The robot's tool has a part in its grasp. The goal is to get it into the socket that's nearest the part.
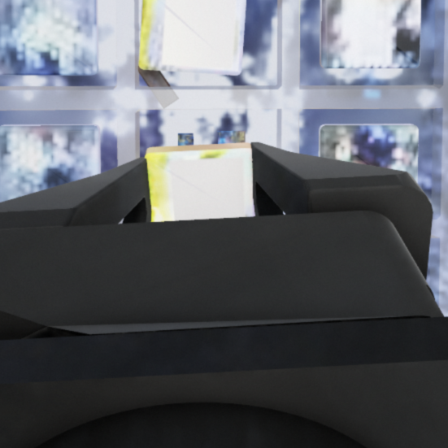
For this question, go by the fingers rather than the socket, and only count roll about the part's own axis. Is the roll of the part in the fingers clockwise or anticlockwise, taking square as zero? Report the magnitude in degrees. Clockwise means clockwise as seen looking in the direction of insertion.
0 degrees
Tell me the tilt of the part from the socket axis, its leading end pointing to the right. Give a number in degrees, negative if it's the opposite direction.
0
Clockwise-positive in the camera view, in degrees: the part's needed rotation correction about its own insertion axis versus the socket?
3°
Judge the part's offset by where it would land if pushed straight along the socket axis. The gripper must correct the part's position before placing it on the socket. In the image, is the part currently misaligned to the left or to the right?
To the left
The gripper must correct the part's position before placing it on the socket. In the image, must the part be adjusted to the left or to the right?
To the right
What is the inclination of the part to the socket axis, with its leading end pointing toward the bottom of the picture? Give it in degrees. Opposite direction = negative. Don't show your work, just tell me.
-16
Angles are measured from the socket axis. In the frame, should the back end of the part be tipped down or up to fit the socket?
up
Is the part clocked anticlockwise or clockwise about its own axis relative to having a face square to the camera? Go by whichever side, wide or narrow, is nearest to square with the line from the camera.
anticlockwise
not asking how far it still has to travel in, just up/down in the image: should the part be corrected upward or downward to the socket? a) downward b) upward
b
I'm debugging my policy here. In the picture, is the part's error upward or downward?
Downward
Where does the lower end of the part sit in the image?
(201, 181)
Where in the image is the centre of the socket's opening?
(208, 165)
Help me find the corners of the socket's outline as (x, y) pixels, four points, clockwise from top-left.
(134, 108), (282, 108), (281, 221), (135, 223)
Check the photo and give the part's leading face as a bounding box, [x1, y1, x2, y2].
[145, 140, 253, 220]
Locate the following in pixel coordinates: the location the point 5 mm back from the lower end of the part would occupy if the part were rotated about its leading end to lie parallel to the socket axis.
(201, 186)
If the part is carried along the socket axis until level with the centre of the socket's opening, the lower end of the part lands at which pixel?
(201, 178)
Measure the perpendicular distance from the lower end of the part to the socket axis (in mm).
5 mm
